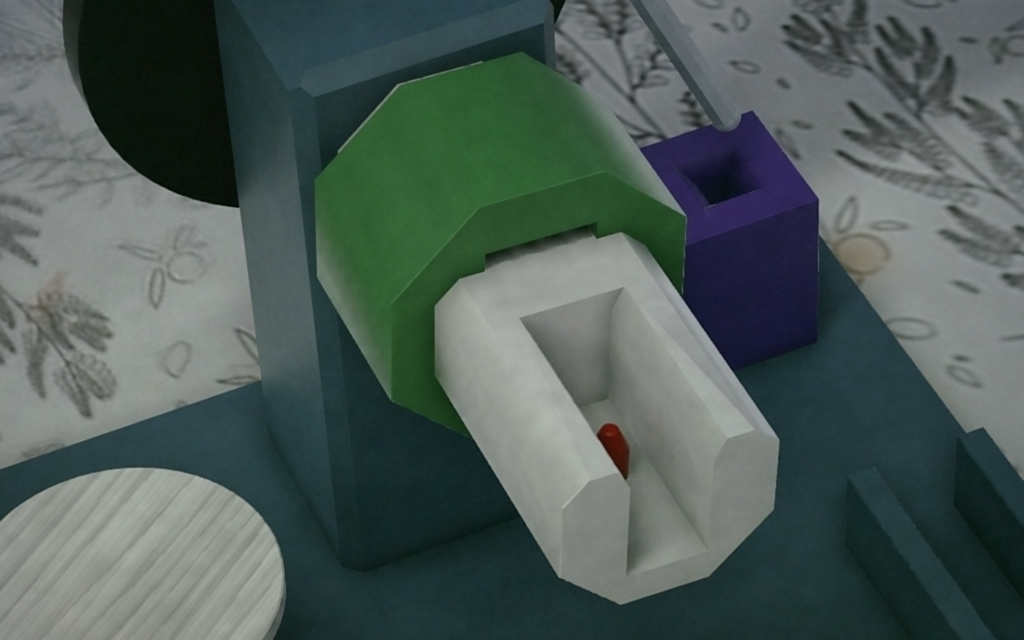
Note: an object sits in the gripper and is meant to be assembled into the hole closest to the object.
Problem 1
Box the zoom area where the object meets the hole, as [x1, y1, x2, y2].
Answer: [600, 0, 870, 270]
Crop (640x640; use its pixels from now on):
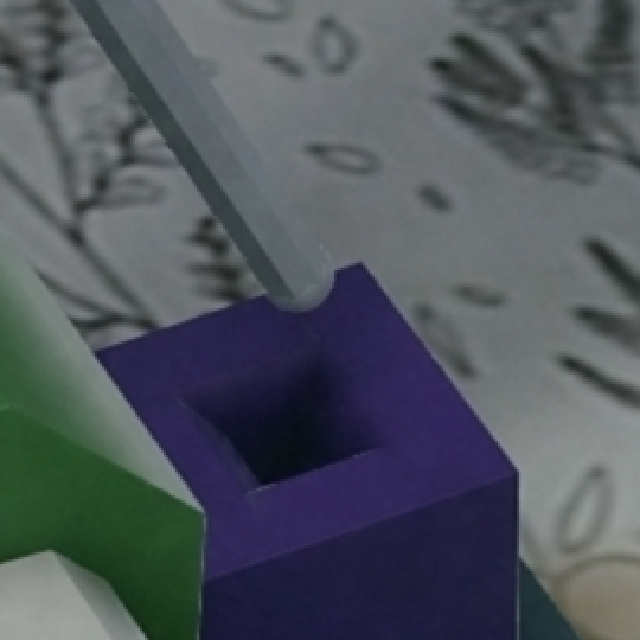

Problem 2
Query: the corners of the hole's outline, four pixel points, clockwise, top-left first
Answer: (180, 394), (317, 348), (385, 440), (247, 487)

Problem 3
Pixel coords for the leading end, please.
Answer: (310, 295)

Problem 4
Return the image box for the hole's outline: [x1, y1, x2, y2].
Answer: [180, 348, 385, 487]

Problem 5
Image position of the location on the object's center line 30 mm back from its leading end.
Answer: (148, 54)

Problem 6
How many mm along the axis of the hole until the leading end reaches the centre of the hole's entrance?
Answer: 12.3 mm

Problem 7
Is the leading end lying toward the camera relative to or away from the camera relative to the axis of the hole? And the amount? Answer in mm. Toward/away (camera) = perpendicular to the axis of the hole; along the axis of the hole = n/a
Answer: toward, 0.3 mm

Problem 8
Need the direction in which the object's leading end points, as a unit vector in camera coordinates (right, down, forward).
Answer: [0.42, 0.53, 0.74]

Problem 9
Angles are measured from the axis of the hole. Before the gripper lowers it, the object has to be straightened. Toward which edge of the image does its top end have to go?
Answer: Right

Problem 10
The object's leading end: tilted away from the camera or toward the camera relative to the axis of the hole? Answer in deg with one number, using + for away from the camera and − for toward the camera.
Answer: 10

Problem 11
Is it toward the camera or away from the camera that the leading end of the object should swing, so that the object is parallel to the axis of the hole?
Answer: toward

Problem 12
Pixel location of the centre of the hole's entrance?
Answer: (282, 417)

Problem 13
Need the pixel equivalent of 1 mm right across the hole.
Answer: 13.7

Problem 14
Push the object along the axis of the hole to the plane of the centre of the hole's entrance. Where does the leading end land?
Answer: (311, 420)

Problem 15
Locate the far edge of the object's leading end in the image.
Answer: (308, 269)
